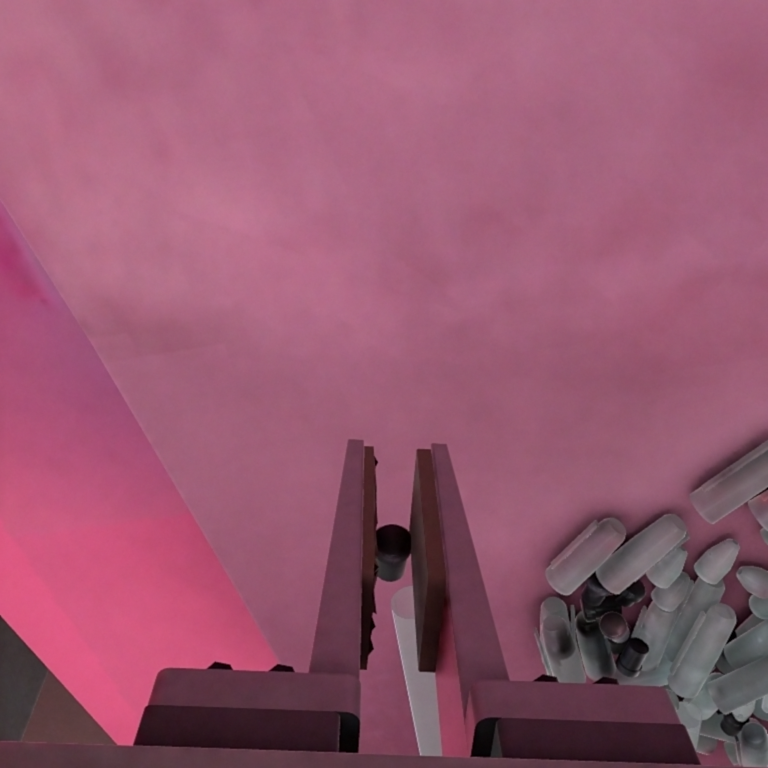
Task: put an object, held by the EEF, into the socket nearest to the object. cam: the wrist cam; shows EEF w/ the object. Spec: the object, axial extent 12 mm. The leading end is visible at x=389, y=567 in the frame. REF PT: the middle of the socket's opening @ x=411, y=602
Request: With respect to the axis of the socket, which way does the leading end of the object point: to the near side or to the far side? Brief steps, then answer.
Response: Leading end at x=389, y=567
10 mm back along its center line: x=392, y=543
If it were straight, that would be at x=383, y=535
The difference has a component of 7.8 px to the near side
At about 3.4 px/mm, that's 7.8 / 3.4 = 2.3 mm
Its rear end leans asin(2.3 / 10) = 13° that way, so its leading end points to the far side
Answer: far side

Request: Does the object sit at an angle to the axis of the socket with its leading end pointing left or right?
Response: left

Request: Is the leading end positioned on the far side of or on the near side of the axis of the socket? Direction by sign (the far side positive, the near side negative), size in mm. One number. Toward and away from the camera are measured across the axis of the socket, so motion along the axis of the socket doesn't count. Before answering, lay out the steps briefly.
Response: Leading end at x=389, y=567, socket at x=411, y=602
Gap along the axis ≈ 11.6 mm
Pushed straight in, it lands at x=396, y=602
Its miss has a component of 2.9 px to the far side
Scale that way ≈ 3.44 px/mm
Offset = 2.9 / 3.44 = 0.8 mm
Answer: 0.8

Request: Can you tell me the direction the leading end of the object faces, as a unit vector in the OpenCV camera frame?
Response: [-0.04, 0.68, 0.74]
